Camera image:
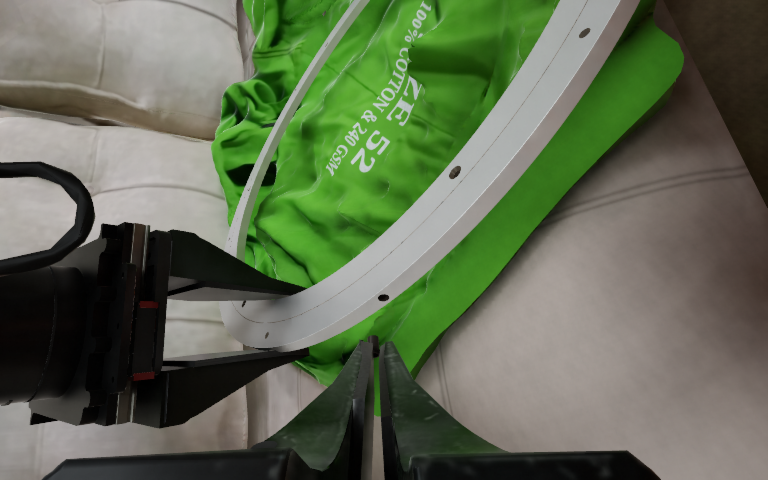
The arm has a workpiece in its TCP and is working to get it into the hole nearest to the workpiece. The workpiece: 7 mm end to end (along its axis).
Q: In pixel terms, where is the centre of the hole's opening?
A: (383, 297)

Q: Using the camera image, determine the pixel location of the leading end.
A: (373, 338)

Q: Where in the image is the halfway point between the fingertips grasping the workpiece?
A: (374, 339)

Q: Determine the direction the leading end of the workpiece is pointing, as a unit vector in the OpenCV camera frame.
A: [-0.07, -0.70, 0.71]

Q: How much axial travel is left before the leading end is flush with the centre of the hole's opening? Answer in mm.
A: 13.8 mm

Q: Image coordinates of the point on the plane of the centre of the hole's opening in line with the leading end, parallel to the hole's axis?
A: (371, 308)

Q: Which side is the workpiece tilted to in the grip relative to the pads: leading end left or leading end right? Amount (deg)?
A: Left, 3°

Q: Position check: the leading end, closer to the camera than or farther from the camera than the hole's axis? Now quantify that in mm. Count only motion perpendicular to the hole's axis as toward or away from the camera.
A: Farther, 5.9 mm
